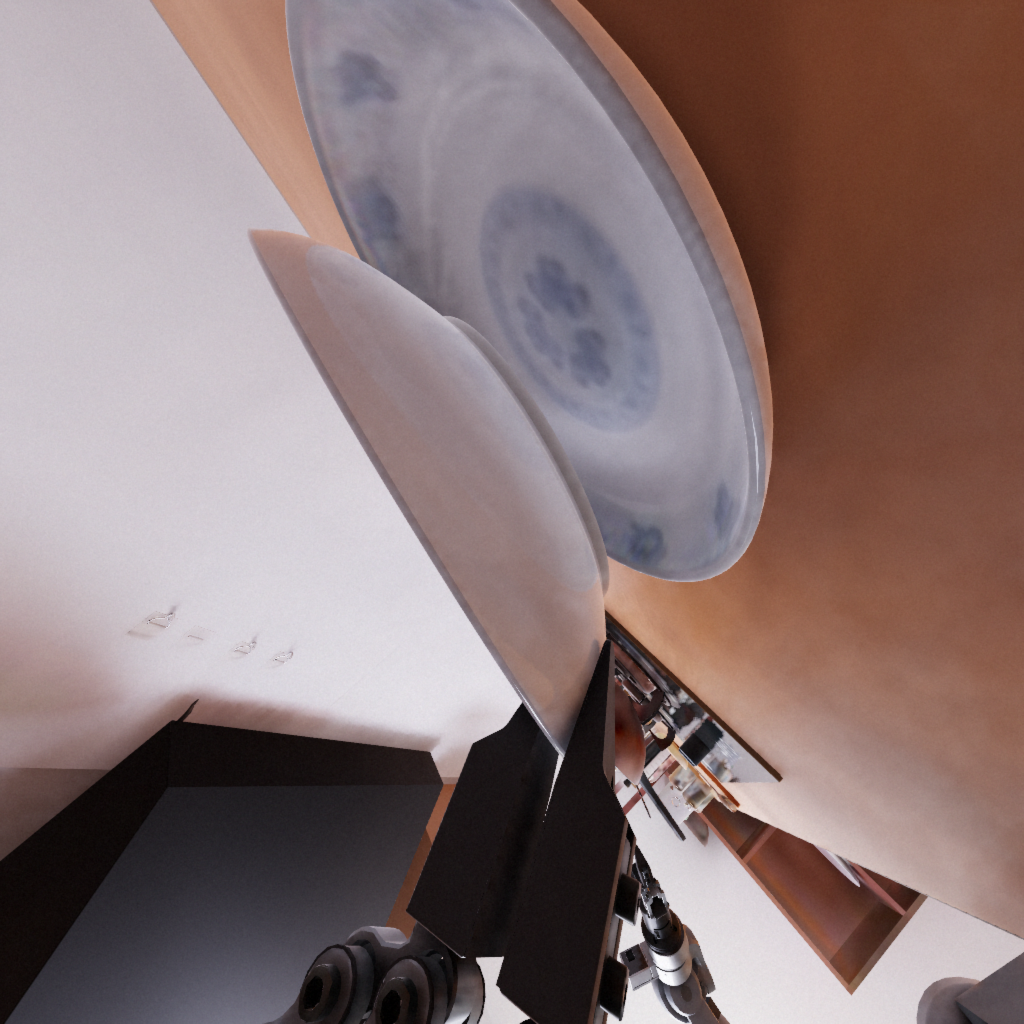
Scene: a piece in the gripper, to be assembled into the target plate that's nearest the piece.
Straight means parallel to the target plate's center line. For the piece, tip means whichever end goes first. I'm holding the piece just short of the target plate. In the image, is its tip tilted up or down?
Down

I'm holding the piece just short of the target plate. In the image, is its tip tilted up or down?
Down

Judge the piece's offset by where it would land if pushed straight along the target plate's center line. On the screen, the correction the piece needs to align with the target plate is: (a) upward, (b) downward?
(a) upward

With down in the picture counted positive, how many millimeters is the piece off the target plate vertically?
30.5 mm

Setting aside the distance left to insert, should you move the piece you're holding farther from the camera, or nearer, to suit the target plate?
Nearer

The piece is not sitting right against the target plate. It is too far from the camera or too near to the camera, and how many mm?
Too far from the camera, by 14.3 mm.
